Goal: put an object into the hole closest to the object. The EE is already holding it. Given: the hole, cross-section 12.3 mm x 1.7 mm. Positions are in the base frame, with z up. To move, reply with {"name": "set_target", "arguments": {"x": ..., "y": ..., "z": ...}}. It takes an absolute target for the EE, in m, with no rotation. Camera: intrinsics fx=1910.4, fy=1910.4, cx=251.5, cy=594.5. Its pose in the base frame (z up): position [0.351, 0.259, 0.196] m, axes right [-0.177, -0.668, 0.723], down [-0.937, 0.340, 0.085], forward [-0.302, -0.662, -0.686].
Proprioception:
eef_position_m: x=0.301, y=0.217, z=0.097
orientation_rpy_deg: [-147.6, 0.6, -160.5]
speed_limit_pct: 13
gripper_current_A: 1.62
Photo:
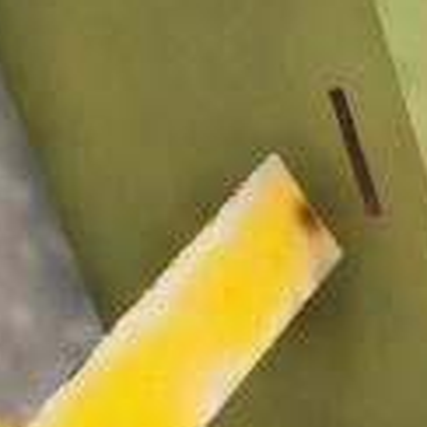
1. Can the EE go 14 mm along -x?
{"name": "set_target", "arguments": {"x": 0.287, "y": 0.217, "z": 0.097}}
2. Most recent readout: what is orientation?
[-147.6, 0.6, -160.5]
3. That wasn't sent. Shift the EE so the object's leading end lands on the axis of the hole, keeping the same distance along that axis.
{"name": "set_target", "arguments": {"x": 0.304, "y": 0.218, "z": 0.102}}
